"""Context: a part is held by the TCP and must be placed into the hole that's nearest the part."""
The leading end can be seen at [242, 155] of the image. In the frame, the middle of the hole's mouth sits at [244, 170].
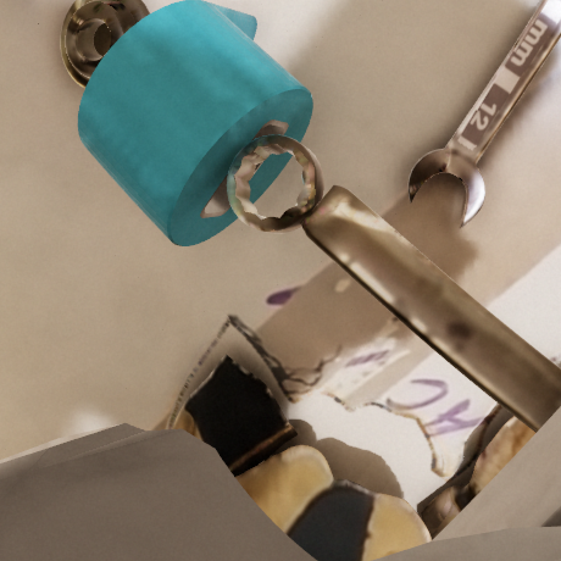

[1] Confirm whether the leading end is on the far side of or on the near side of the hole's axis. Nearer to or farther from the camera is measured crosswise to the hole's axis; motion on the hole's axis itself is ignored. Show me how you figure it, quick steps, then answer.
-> Leading end at [242, 155], hole at [244, 170]
Gap along the axis ≈ 0.4 mm
Pushed straight in, it lands at [241, 153]
Its miss has a component of 13.1 px to the near side
Scale that way ≈ 1.45 px/mm
Offset = 13.1 / 1.45 = 9.0 mm
Answer: near side
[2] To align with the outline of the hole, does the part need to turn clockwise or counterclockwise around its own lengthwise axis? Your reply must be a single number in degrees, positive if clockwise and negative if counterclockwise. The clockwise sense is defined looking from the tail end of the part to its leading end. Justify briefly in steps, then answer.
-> Across its leading end, its midline runs from [228, 173] to [257, 136]
Matched to the hole, that would run from [229, 173] to [255, 136]
So it's rolled about 8° clockwise
Answer: -8
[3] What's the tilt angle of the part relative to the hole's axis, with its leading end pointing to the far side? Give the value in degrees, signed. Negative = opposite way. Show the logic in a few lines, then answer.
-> If it were straight, the part would be seen about 69° from end-on
It's seen about 64° from end-on
Its tail end leans 69 - 64 = 5° to the near side, so its leading end points to the far side
Answer: 5
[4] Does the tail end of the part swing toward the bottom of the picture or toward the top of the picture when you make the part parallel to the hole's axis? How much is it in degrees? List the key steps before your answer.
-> Leading end at [242, 155]
50 mm back along its center line: [402, 297]
If it were straight, that would be at [403, 298]
The difference has a component of 0.9 px toward the top of the picture
At about 4.55 px/mm, that's 0.9 / 4.55 = 0.2 mm
Its tail end leans asin(0.2 / 50) = 0° that way
Answer: 0°
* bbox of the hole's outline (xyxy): [200, 123, 287, 214]
